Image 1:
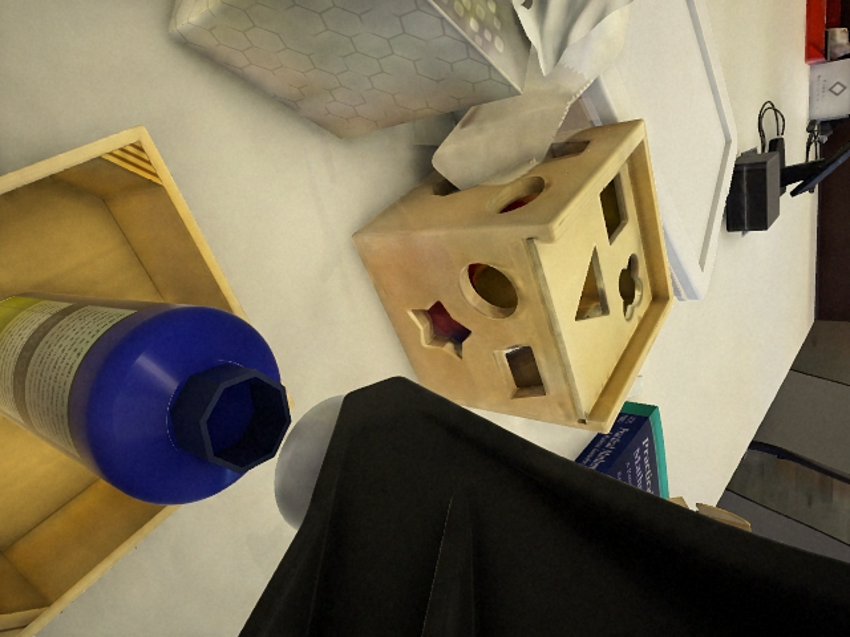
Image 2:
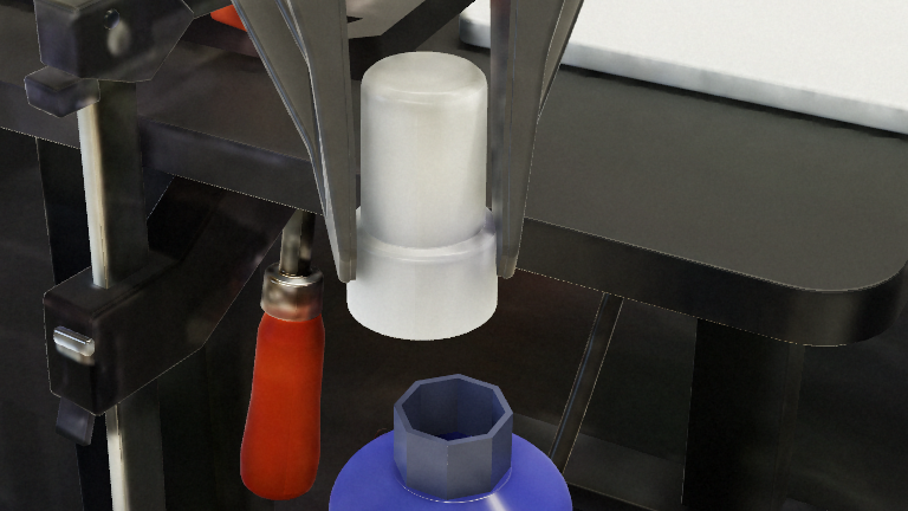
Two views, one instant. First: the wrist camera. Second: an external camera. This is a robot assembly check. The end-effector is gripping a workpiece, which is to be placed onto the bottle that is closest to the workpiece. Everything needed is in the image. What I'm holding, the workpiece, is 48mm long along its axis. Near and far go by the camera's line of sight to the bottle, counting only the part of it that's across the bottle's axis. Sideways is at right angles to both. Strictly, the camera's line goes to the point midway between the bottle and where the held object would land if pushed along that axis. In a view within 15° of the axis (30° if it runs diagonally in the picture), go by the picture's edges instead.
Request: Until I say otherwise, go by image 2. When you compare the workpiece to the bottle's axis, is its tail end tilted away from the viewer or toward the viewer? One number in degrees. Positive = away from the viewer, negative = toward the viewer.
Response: 4

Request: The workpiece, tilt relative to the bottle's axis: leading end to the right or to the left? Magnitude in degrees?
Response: 0°
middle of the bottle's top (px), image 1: x=249, y=421
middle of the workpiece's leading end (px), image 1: x=334, y=463
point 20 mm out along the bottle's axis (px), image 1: x=303, y=439
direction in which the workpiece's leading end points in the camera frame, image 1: [-0.72, -0.11, 0.68]
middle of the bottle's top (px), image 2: x=453, y=408
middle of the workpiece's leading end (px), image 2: x=422, y=302
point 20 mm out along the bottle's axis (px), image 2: x=454, y=325
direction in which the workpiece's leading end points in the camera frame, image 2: [-0.01, 0.88, 0.48]
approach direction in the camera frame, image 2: [-0.02, 0.84, 0.53]
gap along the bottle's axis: 25.3 mm
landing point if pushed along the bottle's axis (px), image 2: x=421, y=407
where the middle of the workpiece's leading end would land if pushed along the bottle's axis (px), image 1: x=264, y=439

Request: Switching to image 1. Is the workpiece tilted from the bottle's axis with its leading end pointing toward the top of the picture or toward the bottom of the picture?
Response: up

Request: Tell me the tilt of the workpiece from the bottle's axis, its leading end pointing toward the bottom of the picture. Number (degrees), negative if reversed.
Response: -4

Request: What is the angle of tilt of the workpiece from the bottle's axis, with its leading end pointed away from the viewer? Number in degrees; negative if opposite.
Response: 1
